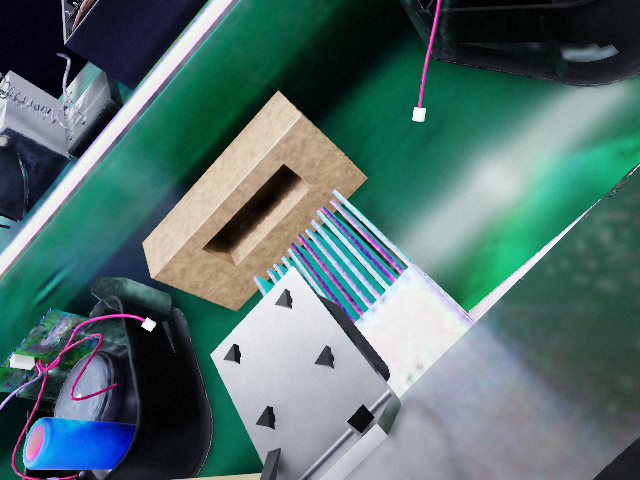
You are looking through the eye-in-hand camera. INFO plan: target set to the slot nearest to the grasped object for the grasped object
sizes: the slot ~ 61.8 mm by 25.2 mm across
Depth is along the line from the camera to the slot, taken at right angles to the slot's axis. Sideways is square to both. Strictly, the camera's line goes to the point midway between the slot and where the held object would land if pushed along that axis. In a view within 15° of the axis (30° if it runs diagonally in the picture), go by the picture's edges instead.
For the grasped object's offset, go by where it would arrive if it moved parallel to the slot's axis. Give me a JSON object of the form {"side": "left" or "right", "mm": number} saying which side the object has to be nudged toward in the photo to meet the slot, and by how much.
{"side": "left", "mm": 14.5}
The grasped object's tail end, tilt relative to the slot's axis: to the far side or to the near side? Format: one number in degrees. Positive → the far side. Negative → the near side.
-1
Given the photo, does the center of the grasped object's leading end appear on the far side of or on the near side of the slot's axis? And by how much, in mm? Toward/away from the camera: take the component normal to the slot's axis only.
Far side, 12.9 mm
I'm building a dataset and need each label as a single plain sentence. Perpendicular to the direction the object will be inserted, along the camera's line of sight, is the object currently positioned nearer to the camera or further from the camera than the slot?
It is positioned further from the camera.
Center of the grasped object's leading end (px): (306, 242)
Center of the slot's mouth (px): (257, 217)
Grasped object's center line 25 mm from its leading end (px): (330, 272)
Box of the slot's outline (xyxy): [201, 162, 312, 266]
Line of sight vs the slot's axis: 40°
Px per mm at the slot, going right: 1.9
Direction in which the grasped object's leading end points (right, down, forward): [-0.47, -0.56, 0.68]
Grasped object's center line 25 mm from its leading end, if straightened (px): (327, 274)
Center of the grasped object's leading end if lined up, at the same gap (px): (272, 242)
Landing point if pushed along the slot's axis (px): (290, 218)
